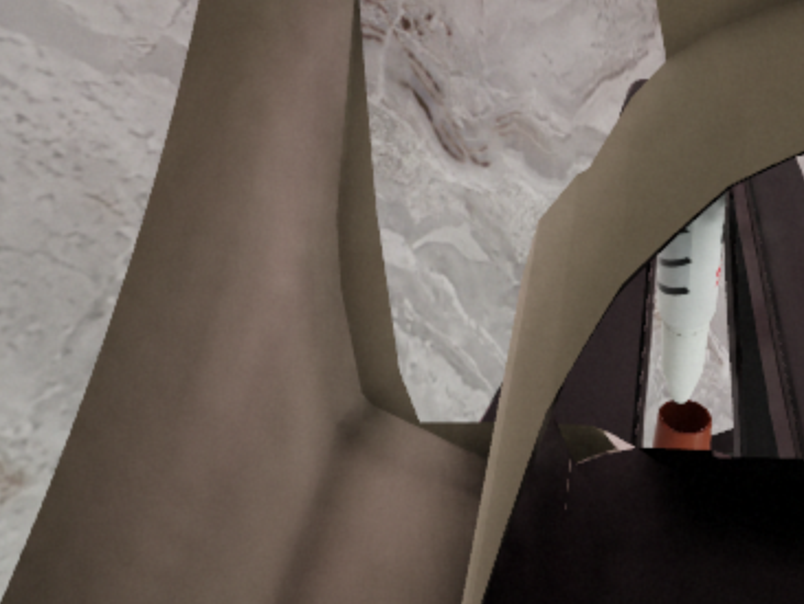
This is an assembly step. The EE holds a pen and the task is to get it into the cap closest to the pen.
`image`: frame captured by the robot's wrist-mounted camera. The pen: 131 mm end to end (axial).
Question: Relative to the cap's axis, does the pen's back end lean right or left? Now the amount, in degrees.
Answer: Left, 2°
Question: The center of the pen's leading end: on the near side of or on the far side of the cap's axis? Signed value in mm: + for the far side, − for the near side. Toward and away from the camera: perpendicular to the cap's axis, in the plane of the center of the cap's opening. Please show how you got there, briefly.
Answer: Leading end at (679, 401), cap at (684, 416)
Gap along the axis ≈ 4.9 mm
Pushed straight in, it lands at (676, 422)
Its miss has a component of 7.2 px to the near side
Scale that way ≈ 3.35 px/mm
Offset = 7.2 / 3.35 = 2.1 mm
=> -2.1
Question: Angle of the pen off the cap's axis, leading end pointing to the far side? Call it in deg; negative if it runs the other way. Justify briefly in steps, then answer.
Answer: If it were straight, the pen would be seen about 52° from end-on
It's seen about 30° from end-on
Its back end leans 52 - 30 = 22° to the near side, so its leading end points to the far side
=> +22
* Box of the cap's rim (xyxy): [661, 400, 708, 432]
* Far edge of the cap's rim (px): (686, 400)
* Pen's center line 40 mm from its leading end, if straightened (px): (702, 216)
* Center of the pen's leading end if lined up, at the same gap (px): (687, 395)
